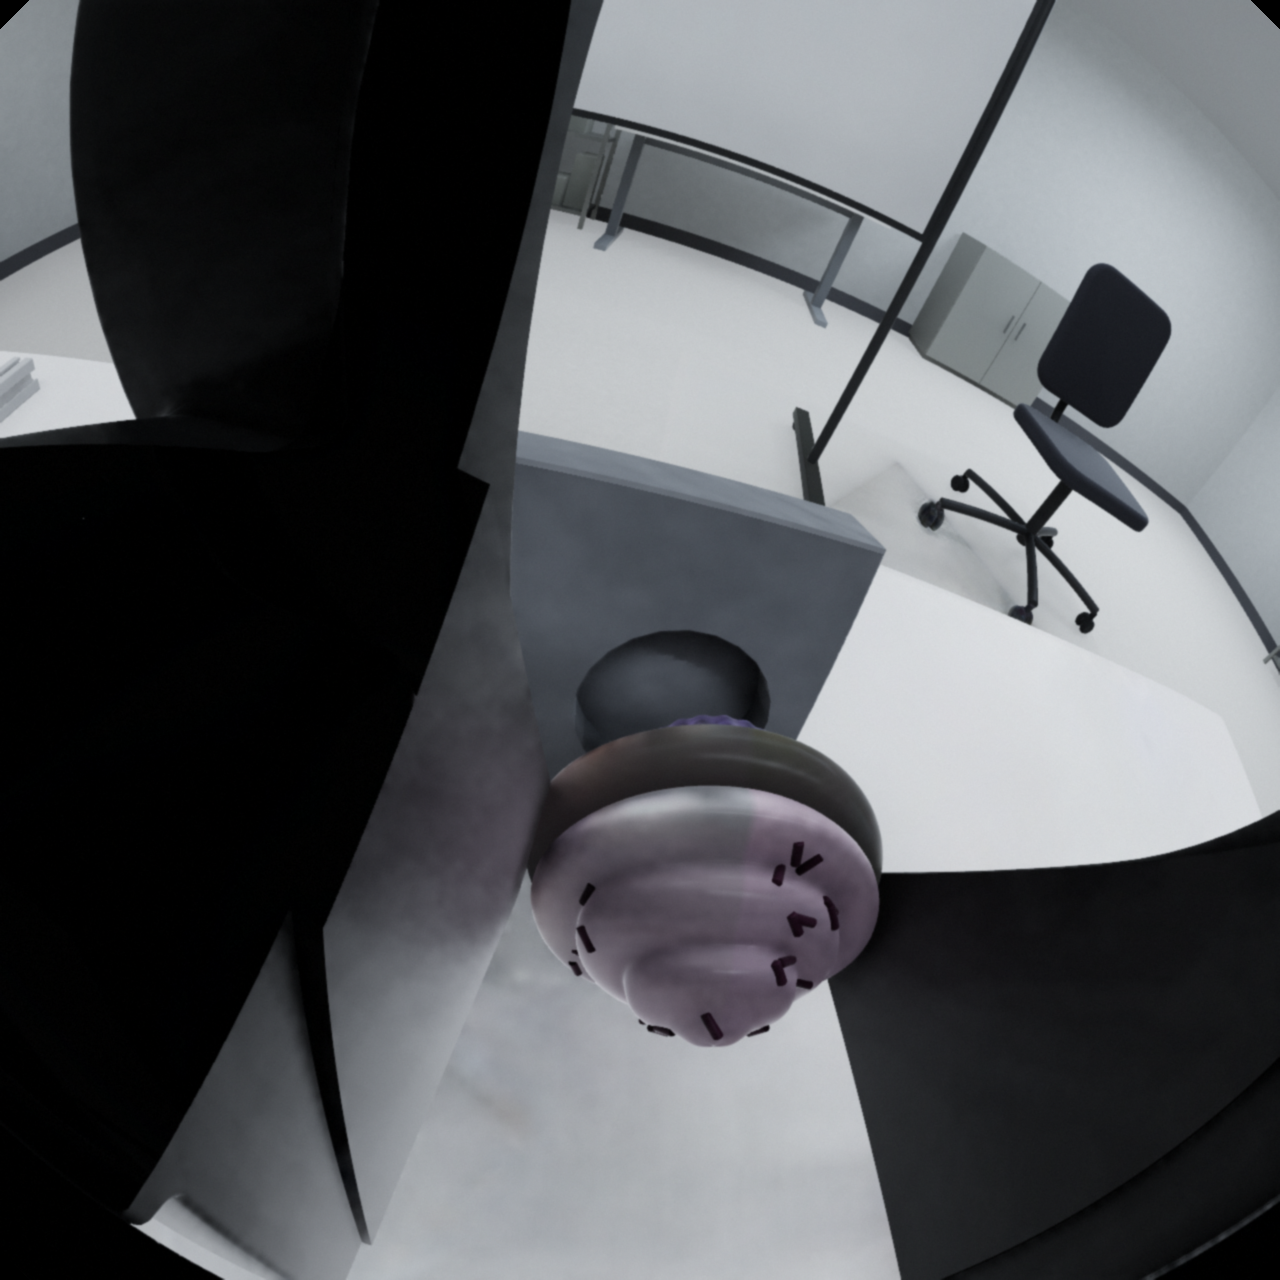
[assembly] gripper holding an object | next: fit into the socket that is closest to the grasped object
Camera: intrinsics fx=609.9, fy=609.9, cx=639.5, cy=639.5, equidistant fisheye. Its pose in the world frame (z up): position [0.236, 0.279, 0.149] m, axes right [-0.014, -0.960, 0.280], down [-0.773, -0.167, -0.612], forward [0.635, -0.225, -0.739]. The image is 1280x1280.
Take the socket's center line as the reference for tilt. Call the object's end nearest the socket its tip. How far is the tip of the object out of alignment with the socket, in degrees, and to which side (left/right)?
6 degrees, right
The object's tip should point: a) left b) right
a
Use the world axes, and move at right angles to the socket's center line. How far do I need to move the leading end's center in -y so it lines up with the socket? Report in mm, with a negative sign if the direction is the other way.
-4.4
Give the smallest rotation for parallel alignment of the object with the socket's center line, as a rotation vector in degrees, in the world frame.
[2, -4, 8]
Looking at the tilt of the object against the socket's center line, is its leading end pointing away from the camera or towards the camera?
Away
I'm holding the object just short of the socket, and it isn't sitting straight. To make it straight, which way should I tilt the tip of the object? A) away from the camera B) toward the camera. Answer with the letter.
B
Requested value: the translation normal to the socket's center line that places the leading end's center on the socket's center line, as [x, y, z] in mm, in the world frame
[-0.4, 4.4, -1.9]
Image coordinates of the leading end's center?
(708, 778)
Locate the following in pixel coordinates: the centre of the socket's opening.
(672, 716)
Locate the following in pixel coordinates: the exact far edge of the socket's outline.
(685, 785)
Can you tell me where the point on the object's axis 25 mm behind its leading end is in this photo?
(711, 880)
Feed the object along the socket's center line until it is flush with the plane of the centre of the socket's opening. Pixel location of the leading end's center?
(695, 712)
